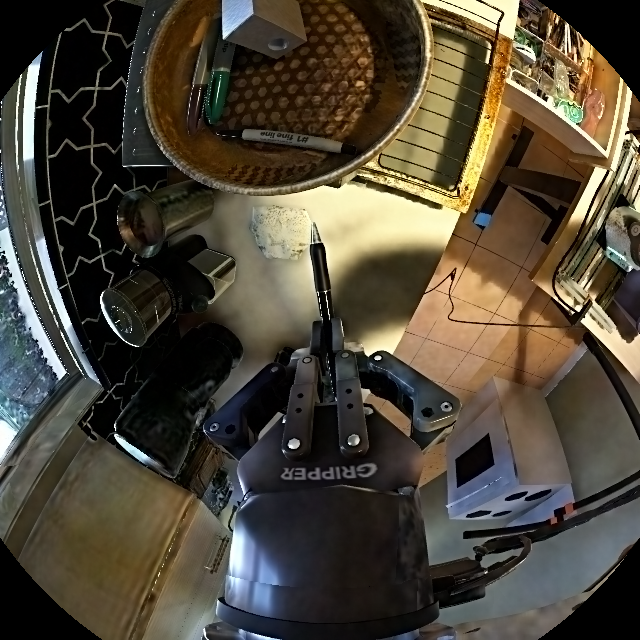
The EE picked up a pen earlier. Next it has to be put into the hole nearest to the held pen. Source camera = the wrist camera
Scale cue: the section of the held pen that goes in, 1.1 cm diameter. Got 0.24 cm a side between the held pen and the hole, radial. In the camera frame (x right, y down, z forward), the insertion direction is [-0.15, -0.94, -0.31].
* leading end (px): (313, 222)
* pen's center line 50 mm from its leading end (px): (324, 293)
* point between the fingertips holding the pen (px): (329, 330)
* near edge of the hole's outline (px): (277, 38)
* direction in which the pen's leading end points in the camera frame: [-0.15, -0.95, -0.26]
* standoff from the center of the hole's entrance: 154 mm
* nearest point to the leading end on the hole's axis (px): (306, 223)
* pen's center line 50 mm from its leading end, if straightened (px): (323, 292)
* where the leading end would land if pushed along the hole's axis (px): (284, 45)

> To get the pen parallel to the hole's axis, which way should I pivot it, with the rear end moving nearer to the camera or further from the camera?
further

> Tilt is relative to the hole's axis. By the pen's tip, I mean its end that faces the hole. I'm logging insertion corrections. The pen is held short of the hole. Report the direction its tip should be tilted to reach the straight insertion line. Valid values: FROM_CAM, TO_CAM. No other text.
TO_CAM

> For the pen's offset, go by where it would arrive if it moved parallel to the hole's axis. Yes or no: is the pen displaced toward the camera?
No

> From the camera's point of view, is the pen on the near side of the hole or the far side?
The far side.
